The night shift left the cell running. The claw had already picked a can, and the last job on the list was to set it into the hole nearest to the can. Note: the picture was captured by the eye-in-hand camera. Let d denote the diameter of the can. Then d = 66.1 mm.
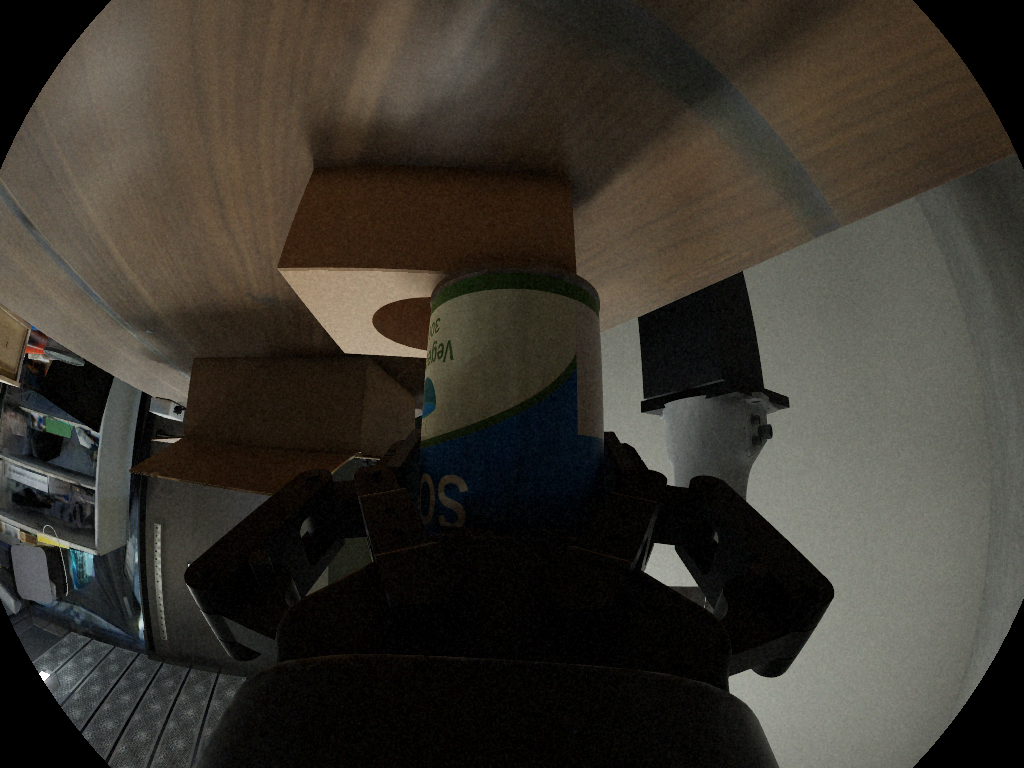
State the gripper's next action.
Shift the can 30.3 mm left and 32.8 mm away from the camera. Then slide it straight in.

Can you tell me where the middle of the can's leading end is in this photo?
[515, 305]

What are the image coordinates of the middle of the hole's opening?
[442, 329]

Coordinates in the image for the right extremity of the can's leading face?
[595, 311]

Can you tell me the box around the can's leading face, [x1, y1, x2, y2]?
[431, 261, 599, 334]

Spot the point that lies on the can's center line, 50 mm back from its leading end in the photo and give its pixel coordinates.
[512, 432]

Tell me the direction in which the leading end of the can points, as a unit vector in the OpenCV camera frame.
[0.02, -0.97, 0.24]

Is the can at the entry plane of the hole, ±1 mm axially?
Yes

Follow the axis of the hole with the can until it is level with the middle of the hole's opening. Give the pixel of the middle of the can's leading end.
[515, 303]
